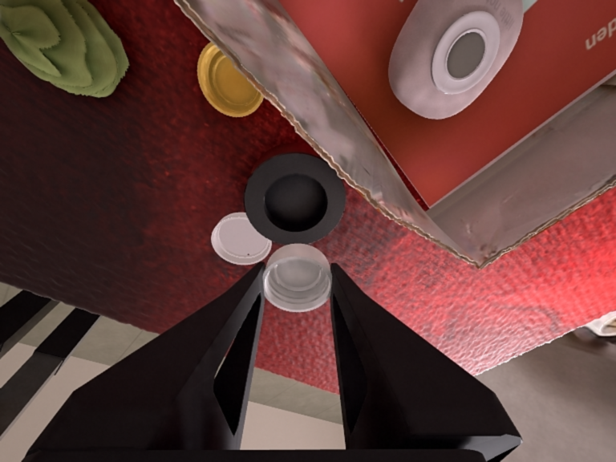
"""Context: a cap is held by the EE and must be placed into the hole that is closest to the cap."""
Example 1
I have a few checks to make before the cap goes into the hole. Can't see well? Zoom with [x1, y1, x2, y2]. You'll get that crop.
[210, 140, 420, 350]
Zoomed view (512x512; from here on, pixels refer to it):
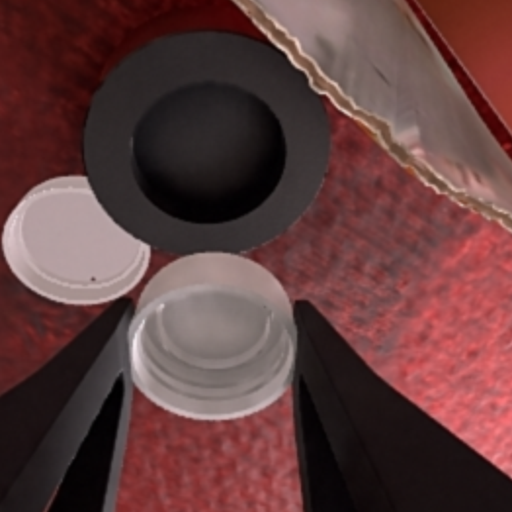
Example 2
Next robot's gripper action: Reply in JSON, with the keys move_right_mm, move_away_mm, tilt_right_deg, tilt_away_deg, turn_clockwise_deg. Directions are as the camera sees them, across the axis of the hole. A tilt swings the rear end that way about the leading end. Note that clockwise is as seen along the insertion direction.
{"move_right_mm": 1.8, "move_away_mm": -22.3, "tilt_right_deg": 4, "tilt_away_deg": 5, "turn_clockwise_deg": 0}
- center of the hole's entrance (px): (209, 158)
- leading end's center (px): (214, 314)
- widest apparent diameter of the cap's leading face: 151 px
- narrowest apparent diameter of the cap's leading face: 122 px
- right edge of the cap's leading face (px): (290, 310)
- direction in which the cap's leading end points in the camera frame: [-0.01, -0.46, 0.89]
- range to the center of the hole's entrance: 13.5 cm
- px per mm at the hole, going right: 4.1
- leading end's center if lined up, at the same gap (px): (216, 228)
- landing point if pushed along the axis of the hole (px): (208, 234)
